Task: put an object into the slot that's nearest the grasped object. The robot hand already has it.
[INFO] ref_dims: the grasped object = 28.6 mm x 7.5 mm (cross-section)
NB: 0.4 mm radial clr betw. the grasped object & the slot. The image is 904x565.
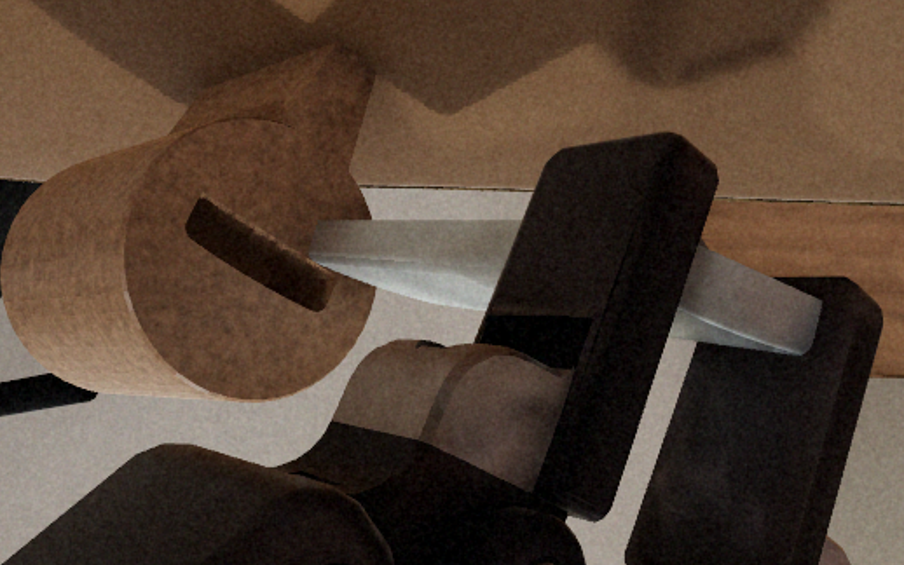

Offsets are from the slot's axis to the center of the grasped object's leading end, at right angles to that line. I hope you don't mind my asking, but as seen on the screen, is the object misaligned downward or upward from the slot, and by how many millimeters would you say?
Downward, 3.6 mm

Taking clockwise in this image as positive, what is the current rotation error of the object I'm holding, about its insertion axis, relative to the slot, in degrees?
-10.5°

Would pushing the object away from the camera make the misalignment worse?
Yes

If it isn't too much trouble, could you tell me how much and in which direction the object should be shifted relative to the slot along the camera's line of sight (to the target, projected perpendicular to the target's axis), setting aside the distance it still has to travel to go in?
20.0 mm toward the camera

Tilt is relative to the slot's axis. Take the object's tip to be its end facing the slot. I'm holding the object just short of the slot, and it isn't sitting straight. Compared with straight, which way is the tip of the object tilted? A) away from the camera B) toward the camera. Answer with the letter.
A

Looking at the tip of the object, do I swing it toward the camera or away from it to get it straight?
Toward

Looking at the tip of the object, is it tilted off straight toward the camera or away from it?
Away

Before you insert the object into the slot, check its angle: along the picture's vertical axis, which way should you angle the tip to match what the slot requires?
Down

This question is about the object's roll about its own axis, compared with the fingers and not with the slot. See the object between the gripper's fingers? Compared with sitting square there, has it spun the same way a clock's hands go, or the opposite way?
It has spun the opposite way to a clock's hands, by 9.9°.

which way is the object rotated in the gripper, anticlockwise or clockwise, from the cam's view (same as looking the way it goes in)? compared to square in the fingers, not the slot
anticlockwise

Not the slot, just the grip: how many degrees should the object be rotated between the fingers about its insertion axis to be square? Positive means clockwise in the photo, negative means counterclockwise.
9.9°
